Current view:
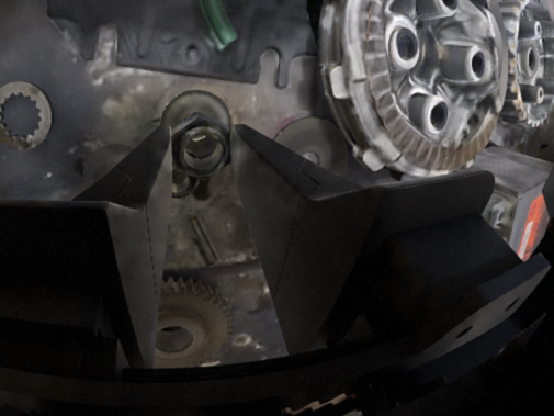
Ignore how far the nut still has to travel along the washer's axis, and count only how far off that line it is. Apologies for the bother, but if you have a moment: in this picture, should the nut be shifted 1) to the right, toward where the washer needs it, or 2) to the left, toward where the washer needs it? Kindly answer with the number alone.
1
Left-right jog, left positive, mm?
-1.4 mm
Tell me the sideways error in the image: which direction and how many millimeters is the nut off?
Left, 1.4 mm
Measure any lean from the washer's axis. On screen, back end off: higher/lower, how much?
Lower, 7°
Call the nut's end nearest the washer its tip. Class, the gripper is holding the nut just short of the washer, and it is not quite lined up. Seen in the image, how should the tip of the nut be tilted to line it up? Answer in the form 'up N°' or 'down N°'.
down 7°
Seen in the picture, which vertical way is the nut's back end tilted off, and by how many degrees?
Down, 7°
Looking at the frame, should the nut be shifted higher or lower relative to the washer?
Higher
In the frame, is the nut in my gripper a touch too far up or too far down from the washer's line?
down
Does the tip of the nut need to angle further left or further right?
Further left
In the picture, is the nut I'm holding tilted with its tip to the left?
No
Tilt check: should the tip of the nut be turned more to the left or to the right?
left
